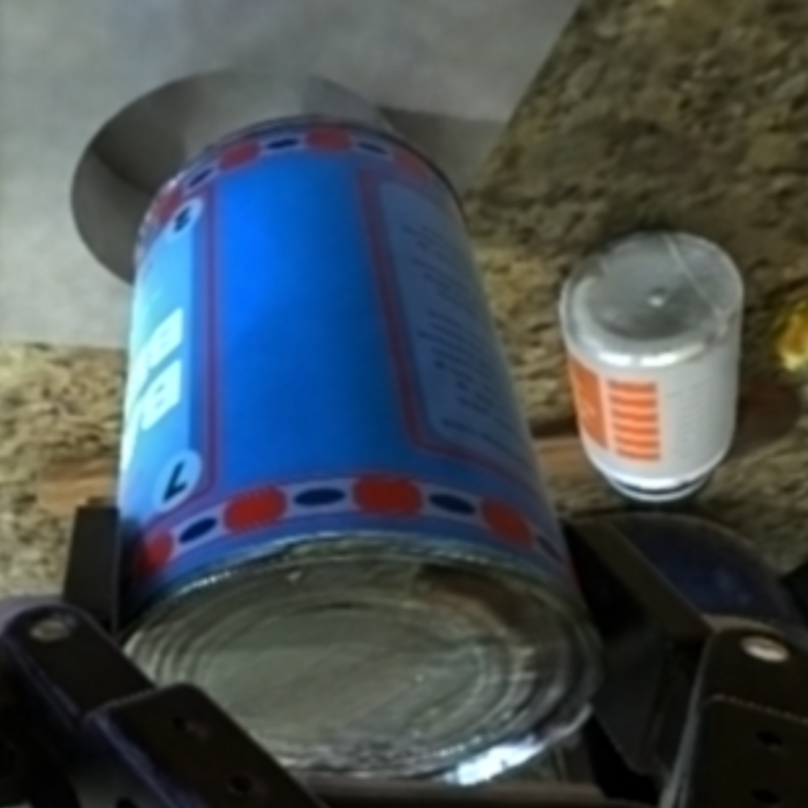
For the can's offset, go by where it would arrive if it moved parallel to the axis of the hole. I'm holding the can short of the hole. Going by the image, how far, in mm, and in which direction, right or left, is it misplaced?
13 mm, right
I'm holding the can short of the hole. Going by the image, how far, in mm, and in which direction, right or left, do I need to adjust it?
13 mm, left
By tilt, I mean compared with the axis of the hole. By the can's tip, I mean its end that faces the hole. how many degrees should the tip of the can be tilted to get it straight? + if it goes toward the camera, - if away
+16°
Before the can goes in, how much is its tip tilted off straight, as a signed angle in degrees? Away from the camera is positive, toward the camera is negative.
+16°
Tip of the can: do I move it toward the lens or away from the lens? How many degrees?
Toward the lens, 16°
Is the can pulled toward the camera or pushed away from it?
pushed
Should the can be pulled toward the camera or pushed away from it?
pulled
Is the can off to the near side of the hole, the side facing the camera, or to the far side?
far
